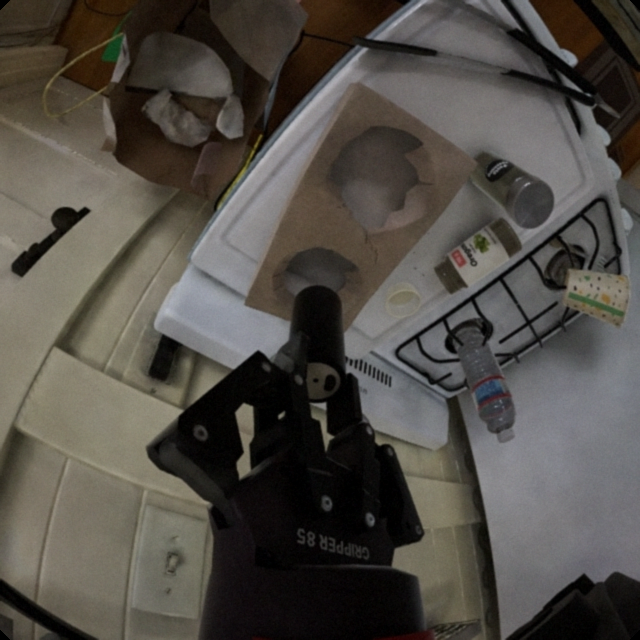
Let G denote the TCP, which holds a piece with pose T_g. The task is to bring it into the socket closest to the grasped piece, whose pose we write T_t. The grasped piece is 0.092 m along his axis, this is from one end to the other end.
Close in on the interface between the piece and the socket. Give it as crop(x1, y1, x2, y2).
crop(170, 160, 410, 400)
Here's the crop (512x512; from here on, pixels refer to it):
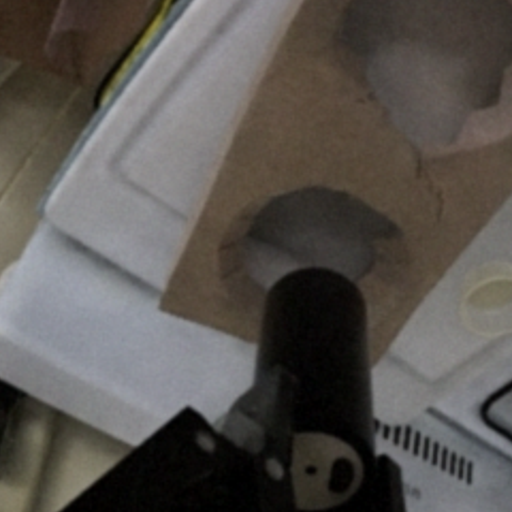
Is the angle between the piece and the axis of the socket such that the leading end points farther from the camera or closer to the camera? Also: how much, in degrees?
farther, 13°
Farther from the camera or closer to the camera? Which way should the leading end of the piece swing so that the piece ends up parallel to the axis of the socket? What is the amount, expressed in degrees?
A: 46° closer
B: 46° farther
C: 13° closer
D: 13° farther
C
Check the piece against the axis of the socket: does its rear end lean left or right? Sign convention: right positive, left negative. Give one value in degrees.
-1
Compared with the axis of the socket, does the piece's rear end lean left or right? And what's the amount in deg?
left, 1°
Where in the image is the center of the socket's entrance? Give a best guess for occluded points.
(315, 268)
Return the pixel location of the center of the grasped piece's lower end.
(314, 313)
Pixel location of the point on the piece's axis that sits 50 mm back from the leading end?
(312, 387)
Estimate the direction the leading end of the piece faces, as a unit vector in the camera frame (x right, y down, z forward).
[0.01, -0.52, 0.86]
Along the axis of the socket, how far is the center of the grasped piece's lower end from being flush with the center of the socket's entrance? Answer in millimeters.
26.5 mm
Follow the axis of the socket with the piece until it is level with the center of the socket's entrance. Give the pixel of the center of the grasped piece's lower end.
(314, 270)
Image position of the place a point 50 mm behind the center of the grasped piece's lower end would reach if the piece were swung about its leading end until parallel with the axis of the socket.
(314, 412)
